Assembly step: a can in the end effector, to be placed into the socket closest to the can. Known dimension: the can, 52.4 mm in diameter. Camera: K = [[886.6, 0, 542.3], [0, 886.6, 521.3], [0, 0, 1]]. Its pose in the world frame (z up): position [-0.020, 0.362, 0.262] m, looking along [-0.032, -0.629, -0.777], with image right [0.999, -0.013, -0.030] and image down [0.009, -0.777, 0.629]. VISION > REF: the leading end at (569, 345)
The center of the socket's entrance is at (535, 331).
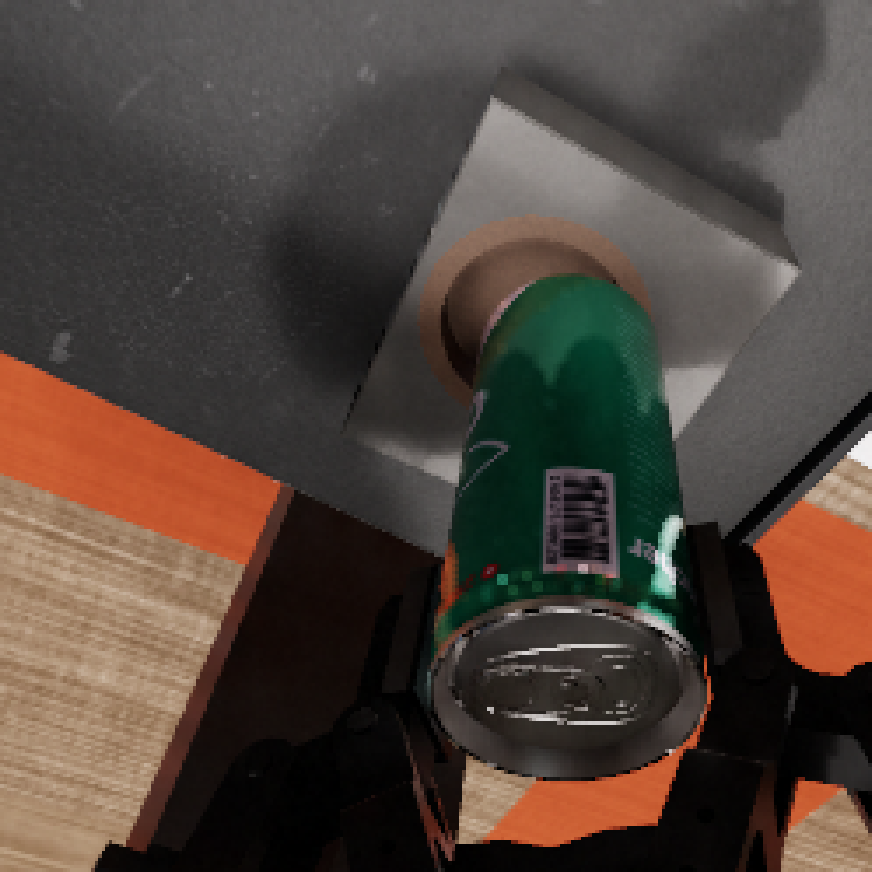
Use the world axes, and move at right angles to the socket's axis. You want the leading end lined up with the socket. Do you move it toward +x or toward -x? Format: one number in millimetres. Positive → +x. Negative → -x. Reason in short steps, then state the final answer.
Move to the right ≈ -10.3 mm, along [1.00, -0.05, 0.00]
Move further from the camera ≈ -2.9 mm, along [-0.05, -1.00, 0.00]
x: -10.3 × 1.0 + -2.9 × -0.05 = -10.2 mm
Answer: -10.2
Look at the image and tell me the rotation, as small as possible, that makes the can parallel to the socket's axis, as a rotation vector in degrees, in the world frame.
[-2, 0, 0]
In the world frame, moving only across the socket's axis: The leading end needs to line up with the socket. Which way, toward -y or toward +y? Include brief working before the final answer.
Move to the right ≈ -10.3 mm, along [1.00, -0.05, 0.00]
Move further from the camera ≈ -2.9 mm, along [-0.05, -1.00, 0.00]
y: -10.3 × -0.05 + -2.9 × -1.0 = 3.4 mm
Answer: +y
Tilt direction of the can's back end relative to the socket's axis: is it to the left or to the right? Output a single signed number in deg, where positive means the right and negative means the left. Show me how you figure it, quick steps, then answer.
Leading end at (569, 345)
50 mm back along its center line: (568, 443)
If it were straight, that would be at (568, 438)
The difference has a component of 0.8 px to the right
At about 3.94 px/mm, that's 0.8 / 3.94 = 0.2 mm
Its back end leans asin(0.2 / 50) = 0° that way
Answer: 0
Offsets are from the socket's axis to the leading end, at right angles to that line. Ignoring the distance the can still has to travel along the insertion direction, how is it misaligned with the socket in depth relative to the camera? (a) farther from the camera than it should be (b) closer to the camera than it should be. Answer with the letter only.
a
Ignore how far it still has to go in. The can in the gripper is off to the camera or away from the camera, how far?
Away from the camera, 2.9 mm.
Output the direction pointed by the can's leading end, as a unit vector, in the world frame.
[0.00, 0.03, -1.00]
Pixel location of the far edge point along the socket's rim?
(532, 412)
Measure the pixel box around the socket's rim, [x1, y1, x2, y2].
[441, 238, 630, 412]
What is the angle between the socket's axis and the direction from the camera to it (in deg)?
27°
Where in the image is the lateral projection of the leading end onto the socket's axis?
(535, 334)
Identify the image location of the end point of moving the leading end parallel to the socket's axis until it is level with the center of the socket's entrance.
(569, 341)
